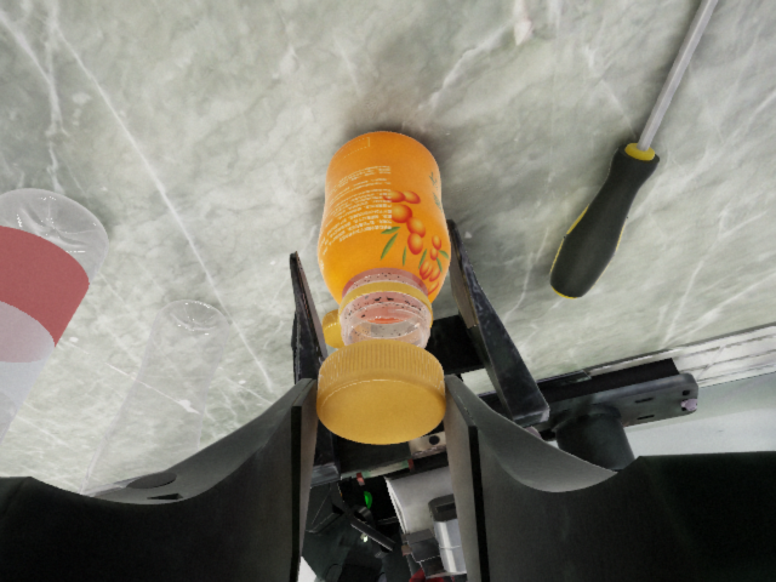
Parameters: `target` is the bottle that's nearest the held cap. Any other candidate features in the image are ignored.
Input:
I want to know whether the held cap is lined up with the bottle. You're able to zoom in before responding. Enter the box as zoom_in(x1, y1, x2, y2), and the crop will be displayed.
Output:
zoom_in(200, 150, 520, 470)
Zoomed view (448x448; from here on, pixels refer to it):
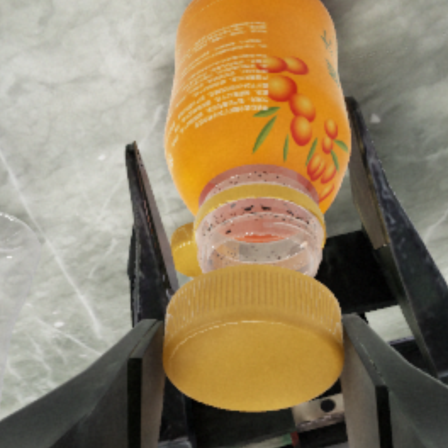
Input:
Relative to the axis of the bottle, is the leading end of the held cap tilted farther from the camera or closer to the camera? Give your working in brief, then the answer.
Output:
Leading end at [253, 320]
10 mm back along its center line: [253, 358]
If it were straight, that would be at [254, 360]
The difference has a component of 1.8 px closer to the camera
At about 2.11 px/mm, that's 1.8 / 2.11 = 0.9 mm
Its rear end leans asin(0.9 / 10) = 5° that way, so its leading end points farther from the camera
Answer: Farther
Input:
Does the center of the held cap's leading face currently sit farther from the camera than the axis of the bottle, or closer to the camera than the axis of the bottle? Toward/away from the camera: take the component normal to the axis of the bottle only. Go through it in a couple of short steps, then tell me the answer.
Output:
Leading end at [253, 320], bottle at [260, 267]
Gap along the axis ≈ 30.7 mm
Pushed straight on, it lands at [252, 218]
Its miss has a component of 49.6 px closer to the camera
Scale that way ≈ 2.17 px/mm
Offset = 49.6 / 2.17 = 22.9 mm
Answer: Closer
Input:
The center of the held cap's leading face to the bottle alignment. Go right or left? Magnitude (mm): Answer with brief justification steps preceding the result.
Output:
Leading end at [253, 320], bottle at [260, 267]
Gap along the axis ≈ 30.7 mm
Pushed straight on, it lands at [252, 218]
Its miss has a component of 6.8 px left
Scale that way ≈ 3.59 px/mm
Offset = 6.8 / 3.59 = 1.9 mm
Answer: Right, 1.9 mm
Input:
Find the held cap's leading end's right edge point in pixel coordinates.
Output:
[340, 319]
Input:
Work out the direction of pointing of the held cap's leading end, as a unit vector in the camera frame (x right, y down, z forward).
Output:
[-0.01, -0.69, 0.72]
